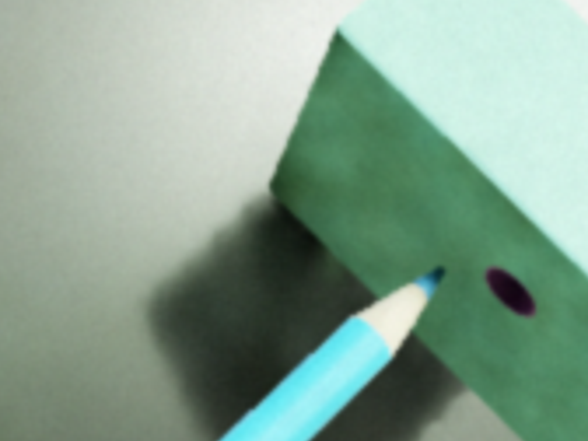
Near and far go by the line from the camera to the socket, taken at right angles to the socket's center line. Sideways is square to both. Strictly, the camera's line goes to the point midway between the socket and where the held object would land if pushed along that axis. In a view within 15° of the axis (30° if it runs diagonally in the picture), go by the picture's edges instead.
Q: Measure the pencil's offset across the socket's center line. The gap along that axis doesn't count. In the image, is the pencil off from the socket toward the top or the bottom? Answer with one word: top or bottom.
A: top
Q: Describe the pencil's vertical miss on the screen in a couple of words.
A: Too far up
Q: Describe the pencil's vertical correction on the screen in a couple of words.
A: Move it down
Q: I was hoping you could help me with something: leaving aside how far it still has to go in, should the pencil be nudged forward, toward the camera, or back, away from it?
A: forward
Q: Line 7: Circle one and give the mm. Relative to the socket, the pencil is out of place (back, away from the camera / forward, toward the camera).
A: Back, away from the camera, 1.8 mm
